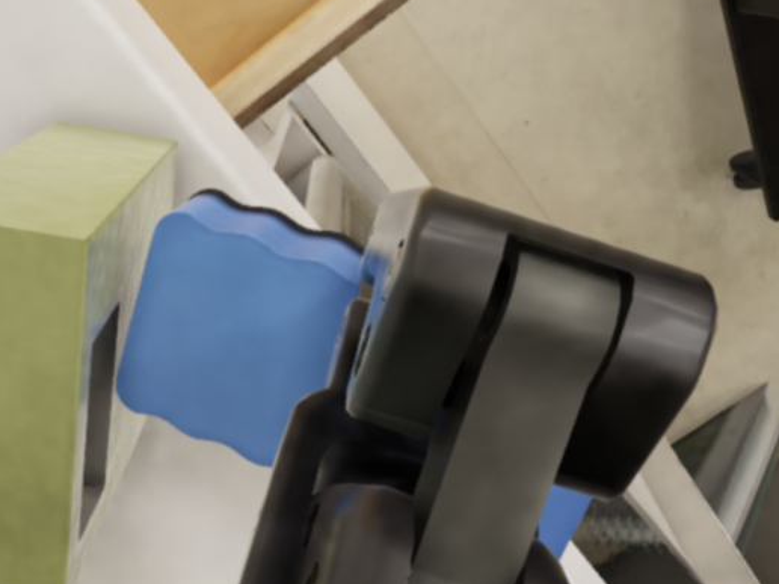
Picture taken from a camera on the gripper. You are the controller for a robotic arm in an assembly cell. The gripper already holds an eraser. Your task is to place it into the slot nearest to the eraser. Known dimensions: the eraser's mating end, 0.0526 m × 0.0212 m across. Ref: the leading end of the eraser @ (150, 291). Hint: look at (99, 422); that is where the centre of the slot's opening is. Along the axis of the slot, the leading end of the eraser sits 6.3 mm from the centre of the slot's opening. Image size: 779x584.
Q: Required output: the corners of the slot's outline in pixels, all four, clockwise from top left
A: (120, 299), (104, 487), (77, 546), (92, 341)

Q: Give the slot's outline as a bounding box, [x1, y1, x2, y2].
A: [77, 299, 120, 546]

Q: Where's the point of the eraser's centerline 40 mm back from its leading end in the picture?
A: (308, 353)

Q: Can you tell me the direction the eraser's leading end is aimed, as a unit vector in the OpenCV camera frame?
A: [-0.93, -0.35, 0.14]

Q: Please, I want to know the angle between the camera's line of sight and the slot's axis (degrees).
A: 78 degrees

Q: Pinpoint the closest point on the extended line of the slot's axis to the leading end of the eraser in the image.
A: (125, 426)

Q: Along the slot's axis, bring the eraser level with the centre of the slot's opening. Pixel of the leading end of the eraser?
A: (124, 286)

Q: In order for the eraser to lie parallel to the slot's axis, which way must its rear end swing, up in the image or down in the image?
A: Up

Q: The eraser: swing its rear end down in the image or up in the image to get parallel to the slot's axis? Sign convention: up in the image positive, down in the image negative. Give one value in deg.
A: 12

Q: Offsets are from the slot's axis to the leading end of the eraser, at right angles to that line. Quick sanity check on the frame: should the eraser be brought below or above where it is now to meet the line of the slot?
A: Below

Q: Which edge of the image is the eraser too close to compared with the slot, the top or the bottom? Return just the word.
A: top

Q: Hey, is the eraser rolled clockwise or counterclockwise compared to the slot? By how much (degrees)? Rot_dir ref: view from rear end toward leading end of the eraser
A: Clockwise, 1 degree

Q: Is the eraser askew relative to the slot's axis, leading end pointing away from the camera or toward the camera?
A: Away

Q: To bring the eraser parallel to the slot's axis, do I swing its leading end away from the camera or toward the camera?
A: Toward

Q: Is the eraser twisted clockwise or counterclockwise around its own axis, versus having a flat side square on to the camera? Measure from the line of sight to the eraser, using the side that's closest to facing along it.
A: Counterclockwise
